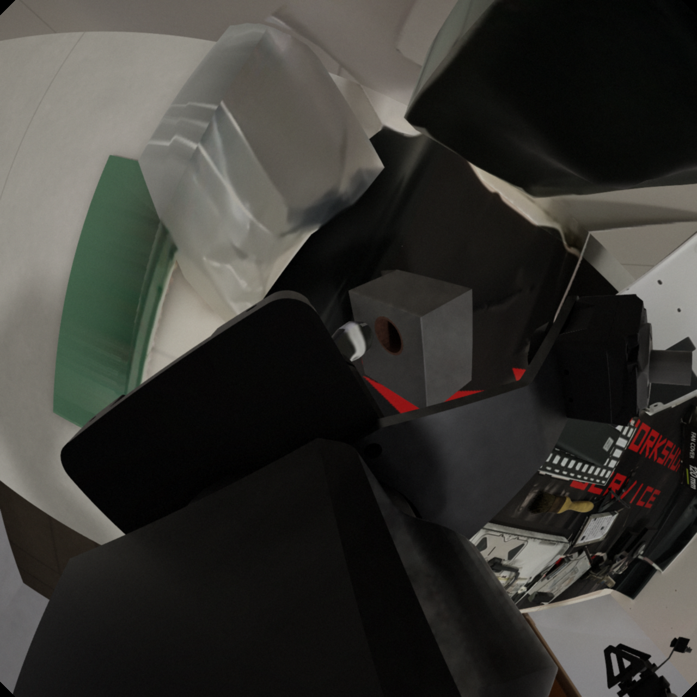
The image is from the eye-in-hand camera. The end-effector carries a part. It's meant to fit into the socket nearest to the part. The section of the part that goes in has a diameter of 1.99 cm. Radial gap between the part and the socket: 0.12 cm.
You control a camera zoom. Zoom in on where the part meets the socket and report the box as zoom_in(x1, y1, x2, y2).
zoom_in(300, 260, 410, 370)
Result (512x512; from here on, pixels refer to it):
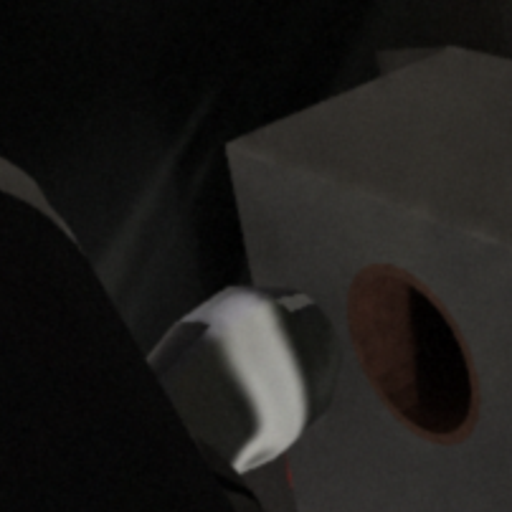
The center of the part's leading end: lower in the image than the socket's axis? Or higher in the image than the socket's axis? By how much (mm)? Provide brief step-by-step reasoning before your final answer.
Leading end at (299, 333), socket at (411, 355)
Gap along the axis ≈ 12.5 mm
Pushed straight in, it lands at (375, 294)
Its miss has a component of 71.0 px up in the image
Scale that way ≈ 7.81 px/mm
Offset = 71.0 / 7.81 = 9.1 mm
Final answer: higher, 9.1 mm
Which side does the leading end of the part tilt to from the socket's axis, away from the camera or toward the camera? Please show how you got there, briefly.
Leading end at (299, 333)
10 mm back along its center line: (245, 375)
If it were straight, that would be at (235, 367)
The difference has a component of 3.6 px toward the camera
At about 3.6 px/mm, that's 3.6 / 3.6 = 1.0 mm
Its back end leans asin(1.0 / 10) = 6° that way, so its leading end points away from the camera
Final answer: away
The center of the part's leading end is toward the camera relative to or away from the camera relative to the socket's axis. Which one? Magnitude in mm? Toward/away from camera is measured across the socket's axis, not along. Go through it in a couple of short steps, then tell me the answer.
Leading end at (299, 333), socket at (411, 355)
Gap along the axis ≈ 12.5 mm
Pushed straight in, it lands at (375, 294)
Its miss has a component of 2.6 px away from the camera
Scale that way ≈ 4.09 px/mm
Offset = 2.6 / 4.09 = 0.6 mm
Final answer: away, 0.6 mm
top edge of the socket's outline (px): (369, 278)
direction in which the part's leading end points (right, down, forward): [0.68, -0.53, 0.50]
